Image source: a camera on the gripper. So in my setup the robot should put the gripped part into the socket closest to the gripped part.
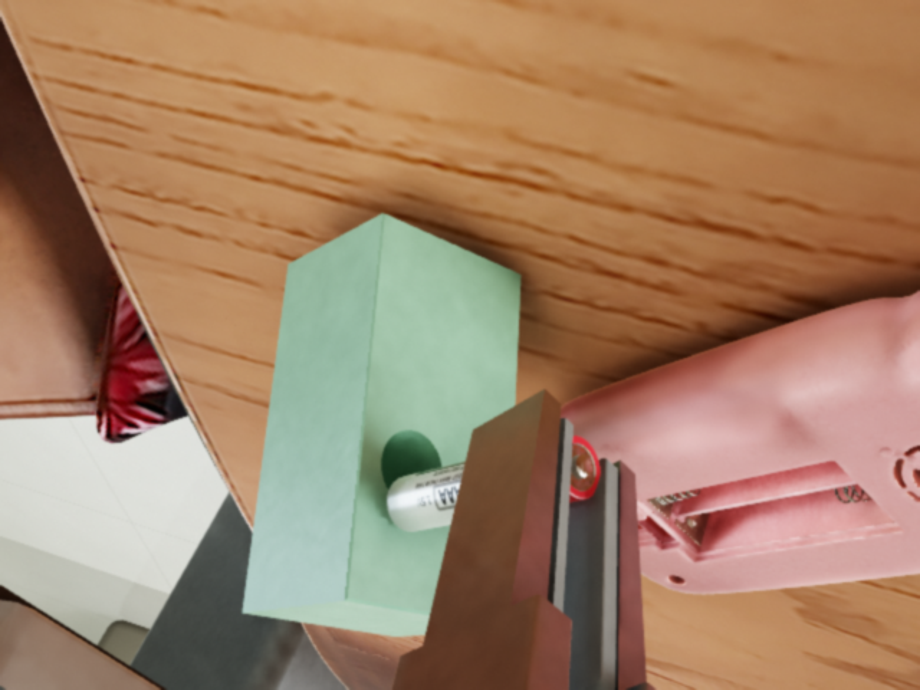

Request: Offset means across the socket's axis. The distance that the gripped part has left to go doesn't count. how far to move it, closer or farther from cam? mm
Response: farther, 4.2 mm

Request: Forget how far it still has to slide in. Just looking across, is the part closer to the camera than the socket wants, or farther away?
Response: closer

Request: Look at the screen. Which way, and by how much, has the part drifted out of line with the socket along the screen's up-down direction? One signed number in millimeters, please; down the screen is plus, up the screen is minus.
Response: +6.3 mm

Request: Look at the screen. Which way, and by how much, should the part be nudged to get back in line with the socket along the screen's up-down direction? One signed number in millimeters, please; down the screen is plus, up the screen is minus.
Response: -6.3 mm

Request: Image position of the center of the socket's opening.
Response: (412, 468)

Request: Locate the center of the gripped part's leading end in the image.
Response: (407, 504)

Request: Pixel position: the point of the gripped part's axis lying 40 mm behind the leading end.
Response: (564, 470)

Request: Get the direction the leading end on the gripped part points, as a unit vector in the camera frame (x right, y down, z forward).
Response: [-0.66, 0.24, 0.71]

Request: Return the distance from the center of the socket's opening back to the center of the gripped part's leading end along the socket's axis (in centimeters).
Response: 0.13 cm

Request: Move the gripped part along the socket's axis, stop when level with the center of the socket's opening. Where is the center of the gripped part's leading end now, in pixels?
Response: (403, 505)
